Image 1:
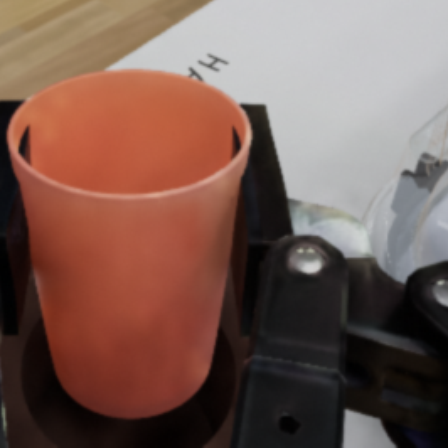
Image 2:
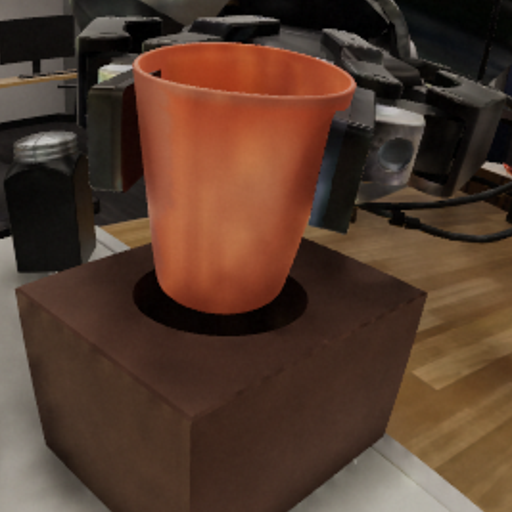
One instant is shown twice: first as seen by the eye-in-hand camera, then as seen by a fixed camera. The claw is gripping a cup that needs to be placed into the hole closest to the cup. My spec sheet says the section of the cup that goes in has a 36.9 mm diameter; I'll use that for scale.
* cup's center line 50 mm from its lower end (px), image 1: (130, 136)
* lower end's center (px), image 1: (133, 358)
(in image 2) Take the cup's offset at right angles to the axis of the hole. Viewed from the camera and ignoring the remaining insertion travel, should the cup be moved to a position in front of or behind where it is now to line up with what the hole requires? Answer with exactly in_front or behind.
in_front
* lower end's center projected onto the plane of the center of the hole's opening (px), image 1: (132, 369)
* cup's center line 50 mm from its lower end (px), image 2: (244, 74)
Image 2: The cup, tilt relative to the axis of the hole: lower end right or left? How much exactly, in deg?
left, 3°
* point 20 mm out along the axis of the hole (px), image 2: (225, 213)
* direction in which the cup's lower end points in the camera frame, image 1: [0.01, 0.90, 0.43]
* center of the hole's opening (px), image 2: (220, 291)
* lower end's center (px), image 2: (220, 276)
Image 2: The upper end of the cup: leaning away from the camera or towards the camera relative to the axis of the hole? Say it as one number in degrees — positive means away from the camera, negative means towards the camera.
-12
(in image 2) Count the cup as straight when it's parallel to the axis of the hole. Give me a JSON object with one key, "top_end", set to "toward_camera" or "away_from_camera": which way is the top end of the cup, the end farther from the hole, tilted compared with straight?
{"top_end": "toward_camera"}
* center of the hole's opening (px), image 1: (129, 365)
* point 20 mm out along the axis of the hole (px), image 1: (137, 302)
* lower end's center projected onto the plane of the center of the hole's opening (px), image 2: (219, 289)
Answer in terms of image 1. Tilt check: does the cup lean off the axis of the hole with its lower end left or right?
right
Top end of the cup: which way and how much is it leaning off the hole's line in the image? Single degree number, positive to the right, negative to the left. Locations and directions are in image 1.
-6°
